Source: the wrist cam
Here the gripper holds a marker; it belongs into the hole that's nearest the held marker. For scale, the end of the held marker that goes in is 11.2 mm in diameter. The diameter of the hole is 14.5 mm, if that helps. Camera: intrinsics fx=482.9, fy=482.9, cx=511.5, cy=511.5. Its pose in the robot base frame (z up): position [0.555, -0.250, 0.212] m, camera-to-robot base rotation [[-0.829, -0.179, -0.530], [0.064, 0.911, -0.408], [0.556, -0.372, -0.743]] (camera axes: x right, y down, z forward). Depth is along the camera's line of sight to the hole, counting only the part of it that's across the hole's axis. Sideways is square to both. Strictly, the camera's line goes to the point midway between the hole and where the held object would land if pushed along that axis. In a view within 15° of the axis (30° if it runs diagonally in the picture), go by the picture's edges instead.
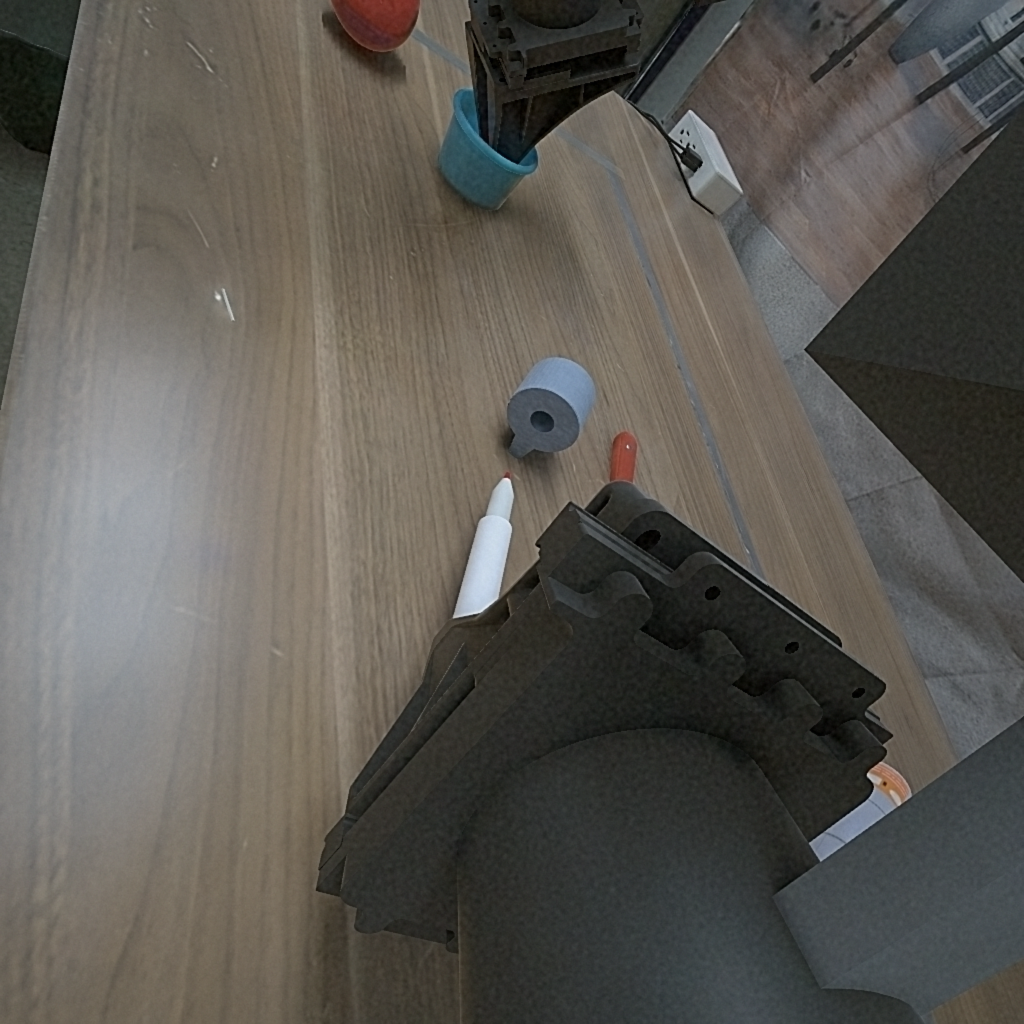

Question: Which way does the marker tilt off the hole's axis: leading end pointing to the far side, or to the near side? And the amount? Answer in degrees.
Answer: 7° to the far side
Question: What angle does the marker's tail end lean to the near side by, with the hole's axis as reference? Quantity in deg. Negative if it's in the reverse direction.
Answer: +7
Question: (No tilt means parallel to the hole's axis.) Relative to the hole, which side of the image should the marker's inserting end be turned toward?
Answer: Right
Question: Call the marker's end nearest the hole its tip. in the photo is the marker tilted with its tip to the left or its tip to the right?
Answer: left
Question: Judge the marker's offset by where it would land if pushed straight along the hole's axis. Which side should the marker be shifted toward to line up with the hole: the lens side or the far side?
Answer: the lens side
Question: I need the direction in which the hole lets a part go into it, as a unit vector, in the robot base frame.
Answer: [-0.52, -0.85, 0.00]
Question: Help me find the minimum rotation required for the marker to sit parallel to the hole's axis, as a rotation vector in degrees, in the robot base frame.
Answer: [-8, 5, -10]
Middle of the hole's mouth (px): (542, 421)
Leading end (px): (508, 472)
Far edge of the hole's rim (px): (537, 430)
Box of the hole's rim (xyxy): [530, 410, 554, 432]
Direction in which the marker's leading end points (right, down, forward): [0.15, -0.71, 0.68]
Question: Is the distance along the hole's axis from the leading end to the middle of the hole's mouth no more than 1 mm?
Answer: No
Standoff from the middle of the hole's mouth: 43.7 mm
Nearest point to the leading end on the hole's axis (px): (513, 470)
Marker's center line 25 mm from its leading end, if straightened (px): (488, 505)
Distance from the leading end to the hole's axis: 4.0 mm
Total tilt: 13°
